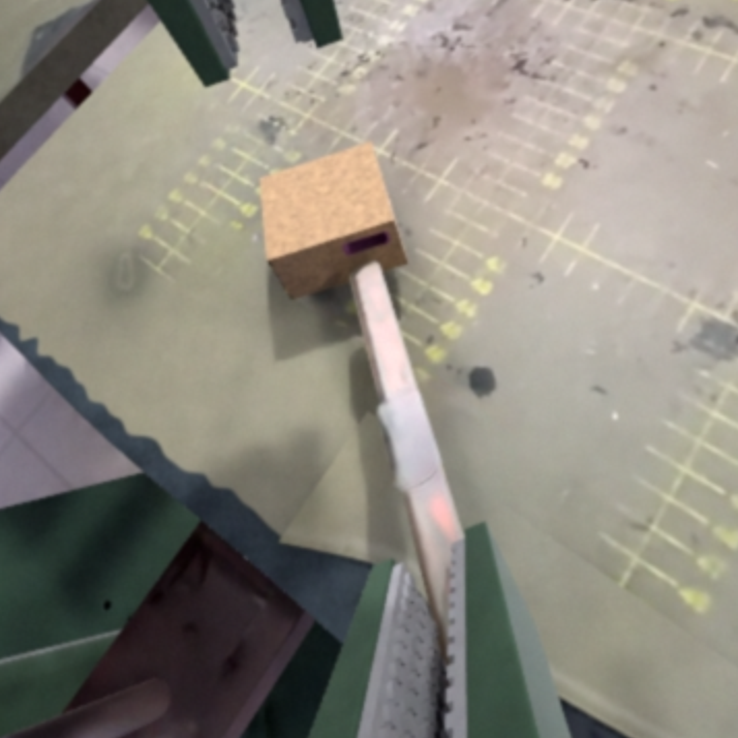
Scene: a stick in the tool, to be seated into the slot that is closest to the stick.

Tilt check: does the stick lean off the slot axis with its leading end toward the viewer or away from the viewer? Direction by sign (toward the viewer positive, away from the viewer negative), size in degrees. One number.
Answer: -6.2
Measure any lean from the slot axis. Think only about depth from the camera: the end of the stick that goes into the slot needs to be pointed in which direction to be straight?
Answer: Toward the camera
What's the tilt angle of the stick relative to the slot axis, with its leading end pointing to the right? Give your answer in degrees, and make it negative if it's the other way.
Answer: -1.8
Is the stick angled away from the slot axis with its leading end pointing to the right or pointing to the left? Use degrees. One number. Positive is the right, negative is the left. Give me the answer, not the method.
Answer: -1.8
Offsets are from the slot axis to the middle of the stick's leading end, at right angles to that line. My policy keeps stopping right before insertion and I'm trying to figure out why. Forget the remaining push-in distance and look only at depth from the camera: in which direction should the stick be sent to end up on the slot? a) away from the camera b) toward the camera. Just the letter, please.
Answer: b
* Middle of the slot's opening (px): (366, 243)
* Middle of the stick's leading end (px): (363, 266)
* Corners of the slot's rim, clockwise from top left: (344, 244), (384, 231), (388, 242), (348, 254)
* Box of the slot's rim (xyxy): [344, 231, 388, 254]
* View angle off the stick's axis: 41.6°
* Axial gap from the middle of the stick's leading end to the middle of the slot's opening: 5.2 mm
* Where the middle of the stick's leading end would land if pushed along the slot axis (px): (360, 255)
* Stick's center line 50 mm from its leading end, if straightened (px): (393, 398)
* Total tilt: 6.4°
